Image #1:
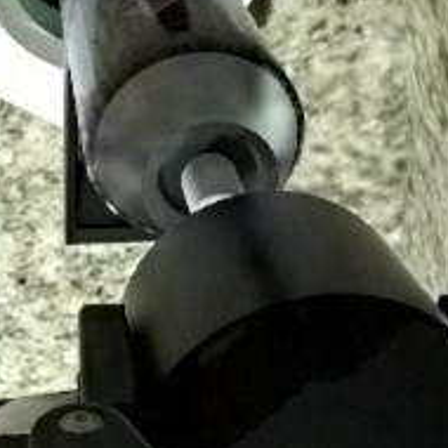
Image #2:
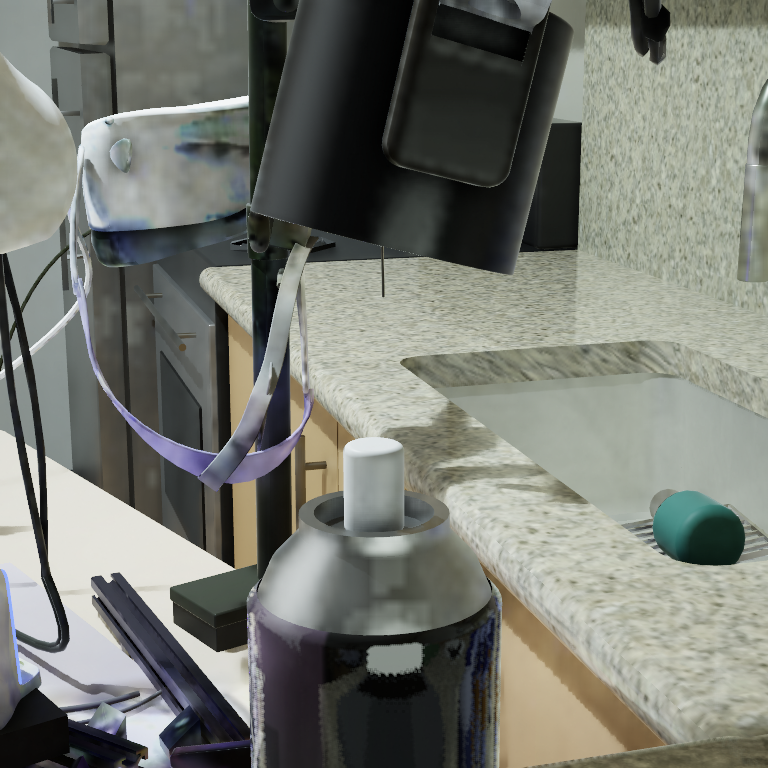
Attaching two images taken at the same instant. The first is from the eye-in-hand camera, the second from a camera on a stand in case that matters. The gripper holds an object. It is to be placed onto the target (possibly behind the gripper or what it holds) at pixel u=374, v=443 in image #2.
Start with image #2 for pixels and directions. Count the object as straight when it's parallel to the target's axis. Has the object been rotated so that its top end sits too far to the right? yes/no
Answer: yes
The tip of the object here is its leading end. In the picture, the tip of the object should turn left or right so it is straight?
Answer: right
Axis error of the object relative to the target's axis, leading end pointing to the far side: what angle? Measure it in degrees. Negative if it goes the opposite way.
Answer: -7
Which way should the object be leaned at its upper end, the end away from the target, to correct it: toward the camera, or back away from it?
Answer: Toward the camera
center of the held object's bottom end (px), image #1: (265, 333)
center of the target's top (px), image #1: (224, 218)
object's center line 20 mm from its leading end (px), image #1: (286, 384)
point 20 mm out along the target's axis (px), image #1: (244, 275)
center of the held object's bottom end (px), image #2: (381, 243)
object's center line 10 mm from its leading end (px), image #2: (394, 191)
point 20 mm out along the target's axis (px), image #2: (374, 344)
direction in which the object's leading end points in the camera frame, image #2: [-0.24, 0.96, 0.12]
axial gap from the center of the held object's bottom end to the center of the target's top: 39.4 mm
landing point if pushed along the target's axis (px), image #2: (381, 442)
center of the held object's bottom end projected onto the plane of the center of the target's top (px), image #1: (221, 212)
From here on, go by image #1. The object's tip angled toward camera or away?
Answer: away
